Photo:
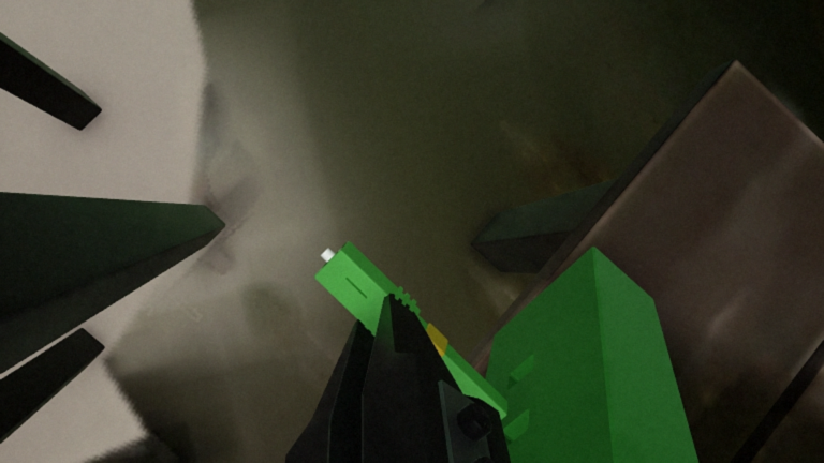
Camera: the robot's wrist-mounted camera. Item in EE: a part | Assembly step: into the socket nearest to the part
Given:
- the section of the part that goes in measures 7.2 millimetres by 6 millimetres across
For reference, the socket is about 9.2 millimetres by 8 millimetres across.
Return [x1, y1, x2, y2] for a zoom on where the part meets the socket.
[430, 323, 570, 463]
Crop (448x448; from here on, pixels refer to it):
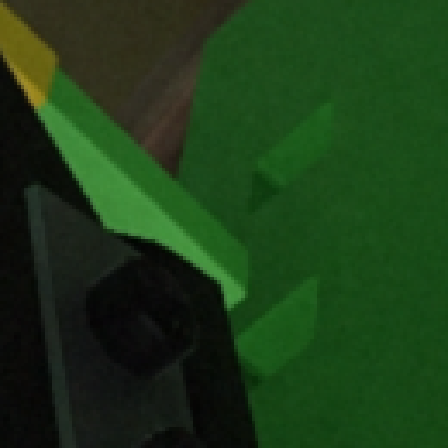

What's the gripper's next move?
Tilt the part's back end 3° toward the bottom of the picture, pivoting on its leading end. Twist it 6° clockwise, as seen from its back end. Move the part 2 mm nearer to the camera. Then guide it straight in.

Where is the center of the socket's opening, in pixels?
[268, 343]

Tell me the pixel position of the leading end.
[213, 304]

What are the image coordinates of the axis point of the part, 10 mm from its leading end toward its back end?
[109, 204]

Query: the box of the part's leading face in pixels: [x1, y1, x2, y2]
[173, 251, 253, 359]

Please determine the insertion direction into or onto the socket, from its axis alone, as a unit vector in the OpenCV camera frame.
[0.75, 0.66, 0.07]

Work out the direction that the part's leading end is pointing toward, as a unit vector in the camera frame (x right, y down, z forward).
[0.71, 0.70, 0.07]

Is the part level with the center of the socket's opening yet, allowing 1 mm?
no

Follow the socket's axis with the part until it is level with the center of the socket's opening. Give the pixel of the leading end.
[255, 340]

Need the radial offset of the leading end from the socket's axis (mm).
2
